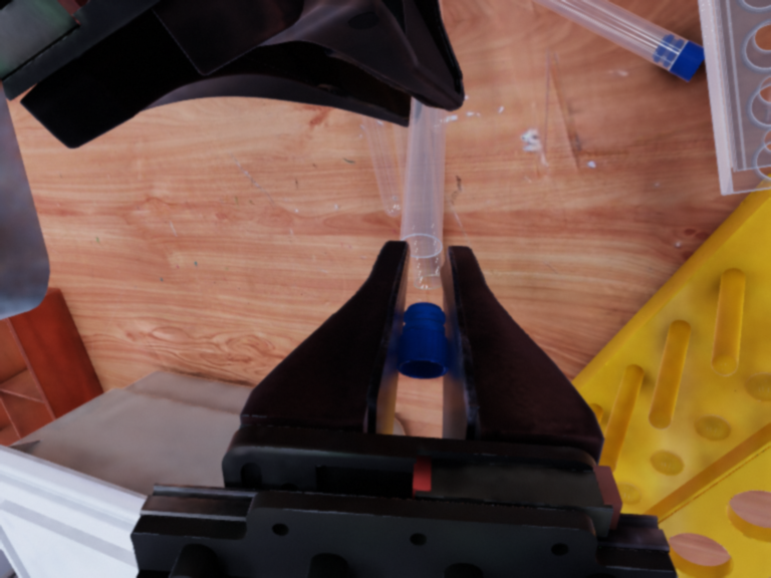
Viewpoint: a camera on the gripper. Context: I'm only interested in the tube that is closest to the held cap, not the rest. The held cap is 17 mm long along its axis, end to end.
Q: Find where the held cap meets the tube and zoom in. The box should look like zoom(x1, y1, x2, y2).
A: zoom(340, 180, 560, 400)
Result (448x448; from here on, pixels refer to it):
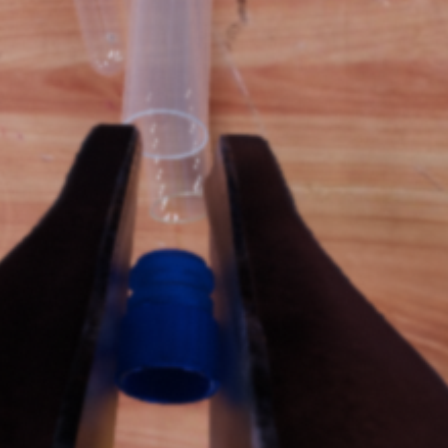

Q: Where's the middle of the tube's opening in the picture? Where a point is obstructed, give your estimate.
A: [163, 135]

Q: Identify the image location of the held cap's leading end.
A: [171, 265]

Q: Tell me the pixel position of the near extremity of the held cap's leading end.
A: [173, 245]

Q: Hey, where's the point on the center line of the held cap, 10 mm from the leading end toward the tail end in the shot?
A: [169, 336]

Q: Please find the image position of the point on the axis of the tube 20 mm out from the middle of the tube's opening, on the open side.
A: [156, 265]

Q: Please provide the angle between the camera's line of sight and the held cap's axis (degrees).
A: 62

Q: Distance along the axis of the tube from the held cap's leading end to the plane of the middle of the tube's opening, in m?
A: 0.0201 m

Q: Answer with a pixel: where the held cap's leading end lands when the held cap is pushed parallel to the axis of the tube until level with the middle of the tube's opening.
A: [178, 135]

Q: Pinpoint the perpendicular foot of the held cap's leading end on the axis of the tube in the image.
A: [156, 265]

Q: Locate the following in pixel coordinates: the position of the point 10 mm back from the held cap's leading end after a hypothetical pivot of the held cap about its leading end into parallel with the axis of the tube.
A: [168, 336]

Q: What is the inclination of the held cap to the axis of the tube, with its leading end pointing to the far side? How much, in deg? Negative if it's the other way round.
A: 1

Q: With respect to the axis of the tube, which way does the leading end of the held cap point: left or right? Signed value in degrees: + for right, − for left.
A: -1

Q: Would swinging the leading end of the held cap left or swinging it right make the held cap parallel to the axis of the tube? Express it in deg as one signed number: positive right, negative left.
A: 1

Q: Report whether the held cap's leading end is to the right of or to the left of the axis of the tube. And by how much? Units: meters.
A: 0.0020 m right

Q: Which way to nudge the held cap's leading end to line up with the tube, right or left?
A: Left

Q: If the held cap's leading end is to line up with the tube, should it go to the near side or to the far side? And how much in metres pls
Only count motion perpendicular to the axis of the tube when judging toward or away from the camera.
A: 0.0002 m to the far side
